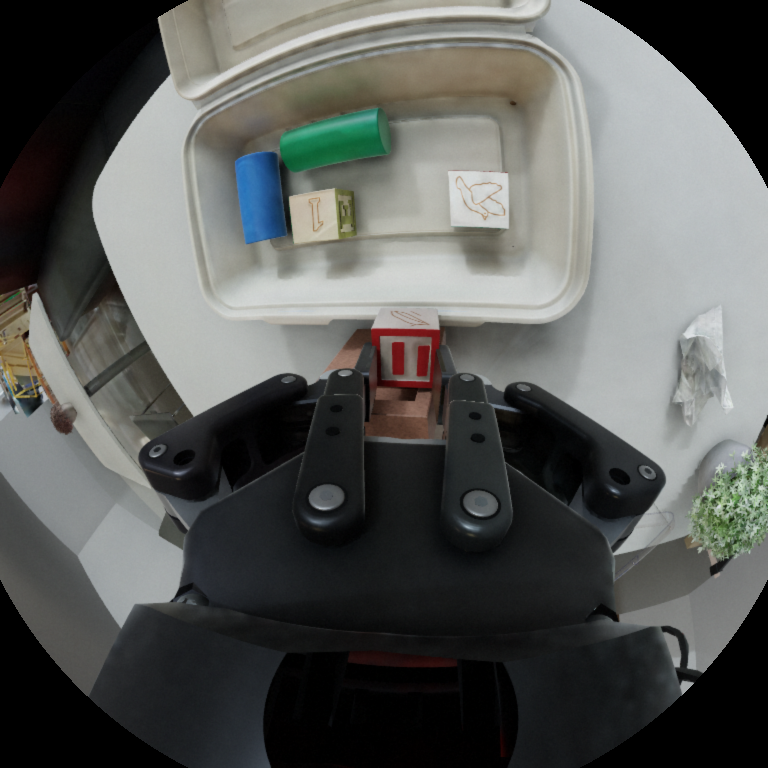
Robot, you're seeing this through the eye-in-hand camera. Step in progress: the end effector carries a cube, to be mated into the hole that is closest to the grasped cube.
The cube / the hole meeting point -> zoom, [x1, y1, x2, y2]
[310, 270, 520, 480]
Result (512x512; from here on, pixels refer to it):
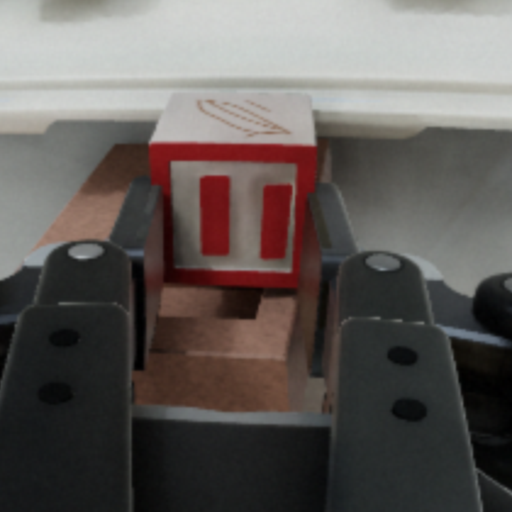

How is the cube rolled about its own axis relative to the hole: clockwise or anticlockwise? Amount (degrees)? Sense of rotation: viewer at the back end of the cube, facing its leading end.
8 degrees anticlockwise

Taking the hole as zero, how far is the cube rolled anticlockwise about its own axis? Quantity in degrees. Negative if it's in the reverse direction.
8

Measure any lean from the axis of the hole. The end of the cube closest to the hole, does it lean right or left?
It leans left.

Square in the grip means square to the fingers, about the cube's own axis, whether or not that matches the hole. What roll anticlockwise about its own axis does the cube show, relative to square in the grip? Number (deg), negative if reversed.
-3

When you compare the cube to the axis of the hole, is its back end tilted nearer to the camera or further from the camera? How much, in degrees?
1 degree further

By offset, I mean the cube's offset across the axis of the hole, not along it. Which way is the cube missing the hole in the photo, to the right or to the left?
It's missing it to the right.

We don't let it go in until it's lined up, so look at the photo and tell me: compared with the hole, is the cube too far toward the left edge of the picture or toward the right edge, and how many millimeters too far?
Toward the right edge, 10.7 mm

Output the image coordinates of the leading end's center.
(237, 248)

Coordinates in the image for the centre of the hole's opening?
(189, 267)

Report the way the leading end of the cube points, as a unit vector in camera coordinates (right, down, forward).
[0.04, 0.85, 0.53]

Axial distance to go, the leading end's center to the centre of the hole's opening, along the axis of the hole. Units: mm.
3.7 mm

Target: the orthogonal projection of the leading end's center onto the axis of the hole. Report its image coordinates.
(187, 253)

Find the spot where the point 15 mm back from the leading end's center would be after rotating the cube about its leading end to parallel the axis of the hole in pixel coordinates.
(229, 185)

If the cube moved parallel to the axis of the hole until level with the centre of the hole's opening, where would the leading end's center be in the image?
(238, 262)
